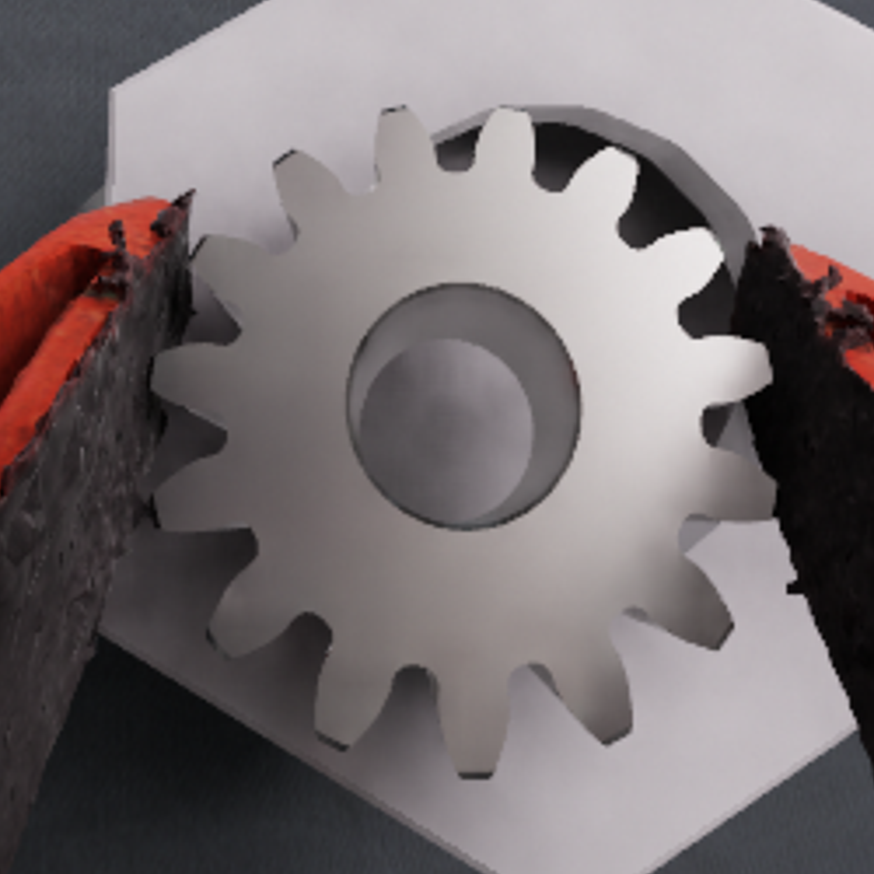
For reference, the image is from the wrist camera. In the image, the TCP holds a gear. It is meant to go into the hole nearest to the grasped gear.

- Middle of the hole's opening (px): (548, 339)
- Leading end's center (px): (446, 428)
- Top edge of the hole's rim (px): (542, 102)
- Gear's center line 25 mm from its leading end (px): (463, 401)
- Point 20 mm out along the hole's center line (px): (582, 357)
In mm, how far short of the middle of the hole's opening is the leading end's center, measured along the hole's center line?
Hard to tell when looking along the axis: about 0 to 10 mm. A side view would settle it.
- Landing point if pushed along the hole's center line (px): (443, 417)
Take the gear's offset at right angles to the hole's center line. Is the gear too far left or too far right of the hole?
left
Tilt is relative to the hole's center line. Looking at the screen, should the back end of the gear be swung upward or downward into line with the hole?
downward
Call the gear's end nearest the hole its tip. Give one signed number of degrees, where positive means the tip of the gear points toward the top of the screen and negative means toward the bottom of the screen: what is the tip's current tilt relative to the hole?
-12
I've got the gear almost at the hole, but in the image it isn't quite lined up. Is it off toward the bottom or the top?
bottom
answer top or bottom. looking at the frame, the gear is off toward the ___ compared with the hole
bottom
